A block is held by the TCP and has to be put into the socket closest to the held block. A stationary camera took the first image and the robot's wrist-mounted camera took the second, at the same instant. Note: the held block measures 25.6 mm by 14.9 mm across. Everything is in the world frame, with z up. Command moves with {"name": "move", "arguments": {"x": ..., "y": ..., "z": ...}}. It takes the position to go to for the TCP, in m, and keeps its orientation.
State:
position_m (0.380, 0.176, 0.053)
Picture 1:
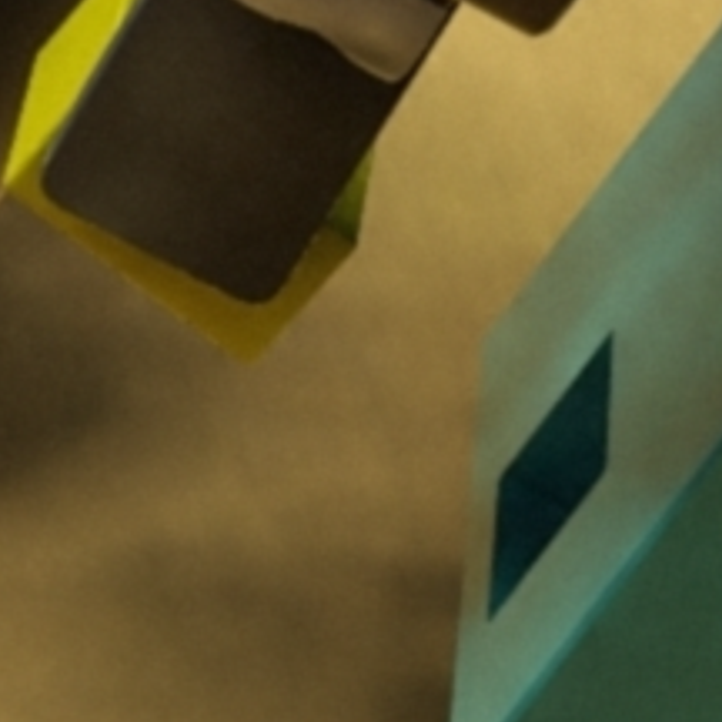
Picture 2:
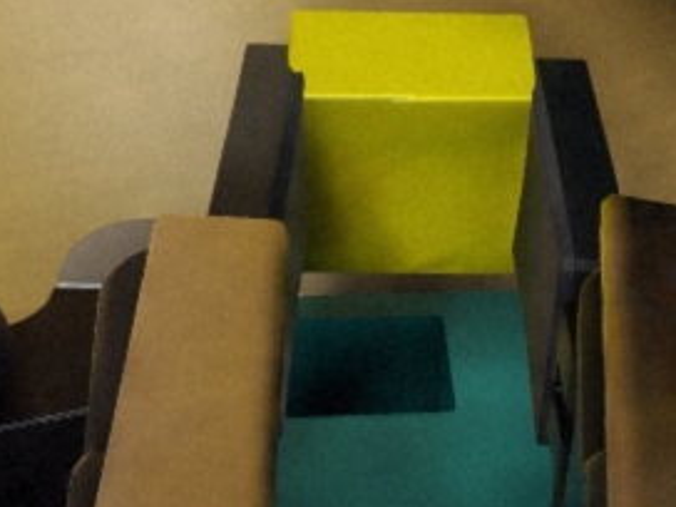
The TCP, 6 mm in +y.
{"name": "move", "arguments": {"x": 0.380, "y": 0.182, "z": 0.053}}
